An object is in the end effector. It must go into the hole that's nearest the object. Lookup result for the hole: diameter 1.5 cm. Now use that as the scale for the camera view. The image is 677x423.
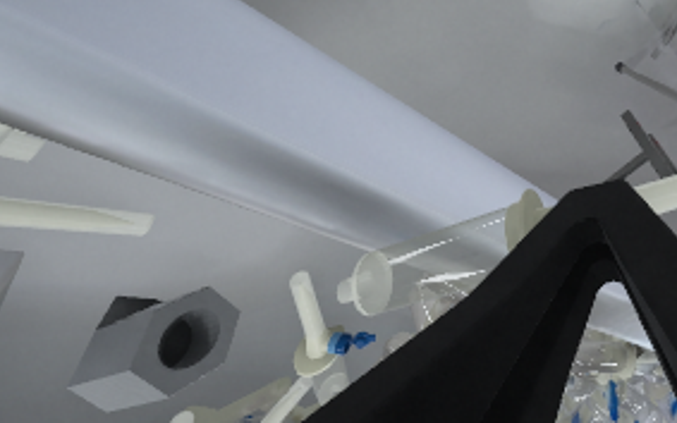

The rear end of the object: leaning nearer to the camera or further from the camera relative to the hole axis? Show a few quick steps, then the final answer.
Leading end at (344, 291)
50 mm back along its center line: (546, 230)
If it were straight, that would be at (522, 238)
The difference has a component of 31.2 px further from the camera
At about 2.52 px/mm, that's 31.2 / 2.52 = 12.4 mm
Its rear end leans asin(12.4 / 50) = 14° that way, so its leading end points nearer to the camera
=> further
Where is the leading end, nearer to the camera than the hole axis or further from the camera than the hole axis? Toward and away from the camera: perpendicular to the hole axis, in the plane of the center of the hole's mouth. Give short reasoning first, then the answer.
Leading end at (344, 291), hole at (190, 337)
Gap along the axis ≈ 75.4 mm
Pushed straight in, it lands at (163, 345)
Its miss has a component of 28.6 px nearer to the camera
Scale that way ≈ 4.49 px/mm
Offset = 28.6 / 4.49 = 6.4 mm
=> nearer
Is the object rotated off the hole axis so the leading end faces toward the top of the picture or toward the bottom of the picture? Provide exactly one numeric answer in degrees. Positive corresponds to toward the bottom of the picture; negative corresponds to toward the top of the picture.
0
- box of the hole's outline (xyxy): [158, 308, 220, 369]
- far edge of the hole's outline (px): (220, 329)
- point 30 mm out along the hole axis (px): (252, 319)
